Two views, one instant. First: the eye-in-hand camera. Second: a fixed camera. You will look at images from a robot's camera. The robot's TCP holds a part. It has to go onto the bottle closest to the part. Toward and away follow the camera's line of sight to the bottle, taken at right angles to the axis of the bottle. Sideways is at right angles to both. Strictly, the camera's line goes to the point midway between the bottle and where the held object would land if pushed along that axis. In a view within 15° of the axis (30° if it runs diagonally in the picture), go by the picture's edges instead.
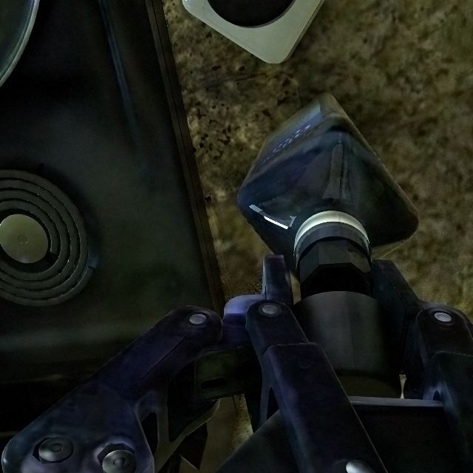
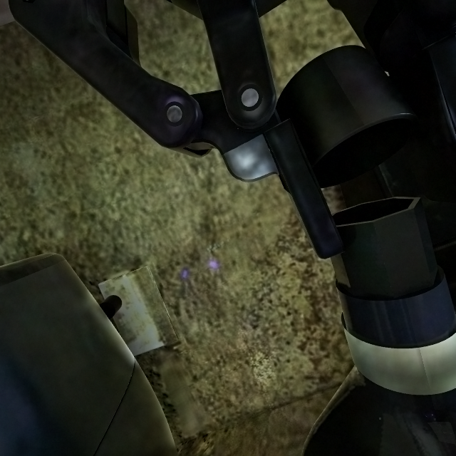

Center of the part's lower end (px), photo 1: (335, 321)
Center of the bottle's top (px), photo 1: (337, 296)
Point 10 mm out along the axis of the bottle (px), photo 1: (339, 310)
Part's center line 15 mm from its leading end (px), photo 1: (339, 364)
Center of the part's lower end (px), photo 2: (357, 158)
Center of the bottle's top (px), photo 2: (366, 211)
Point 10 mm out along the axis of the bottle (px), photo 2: (357, 178)
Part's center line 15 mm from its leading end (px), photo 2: (334, 119)
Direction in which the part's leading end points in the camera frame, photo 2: [0.30, 0.90, -0.33]
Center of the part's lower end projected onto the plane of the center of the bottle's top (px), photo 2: (371, 209)
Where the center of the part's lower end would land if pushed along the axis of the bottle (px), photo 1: (332, 298)
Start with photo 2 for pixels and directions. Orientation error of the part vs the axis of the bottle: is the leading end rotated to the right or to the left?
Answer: Right
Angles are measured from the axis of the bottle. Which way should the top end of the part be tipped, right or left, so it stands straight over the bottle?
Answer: It should be tipped right.
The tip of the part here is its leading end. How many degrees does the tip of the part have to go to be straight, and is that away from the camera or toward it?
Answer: 24°, away from the camera
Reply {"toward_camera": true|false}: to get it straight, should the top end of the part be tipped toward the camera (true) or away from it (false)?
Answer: {"toward_camera": true}
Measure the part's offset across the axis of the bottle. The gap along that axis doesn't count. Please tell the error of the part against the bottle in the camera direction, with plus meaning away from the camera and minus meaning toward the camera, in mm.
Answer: +1.2 mm
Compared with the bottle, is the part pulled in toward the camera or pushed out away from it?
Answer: Pushed out
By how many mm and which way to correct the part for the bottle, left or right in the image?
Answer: 1.3 mm left
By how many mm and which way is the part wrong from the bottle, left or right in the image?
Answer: 1.3 mm right
